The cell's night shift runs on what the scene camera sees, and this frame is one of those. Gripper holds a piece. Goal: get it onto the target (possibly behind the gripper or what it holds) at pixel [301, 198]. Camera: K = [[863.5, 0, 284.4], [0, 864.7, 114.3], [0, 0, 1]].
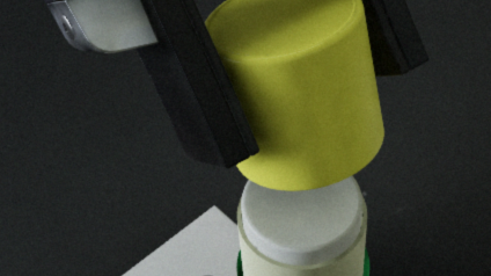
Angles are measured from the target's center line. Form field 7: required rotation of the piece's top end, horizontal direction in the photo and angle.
Right, 10°

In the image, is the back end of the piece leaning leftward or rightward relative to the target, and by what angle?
Leftward, 10°

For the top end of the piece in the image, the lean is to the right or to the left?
left

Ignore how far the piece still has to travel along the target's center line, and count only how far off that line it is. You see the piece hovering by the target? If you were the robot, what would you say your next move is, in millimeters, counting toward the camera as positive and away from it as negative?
+7 mm

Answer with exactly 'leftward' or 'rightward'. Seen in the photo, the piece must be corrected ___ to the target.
leftward

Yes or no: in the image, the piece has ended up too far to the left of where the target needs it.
No

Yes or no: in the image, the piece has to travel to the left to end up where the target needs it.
Yes

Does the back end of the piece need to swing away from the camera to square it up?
No

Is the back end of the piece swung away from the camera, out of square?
Yes
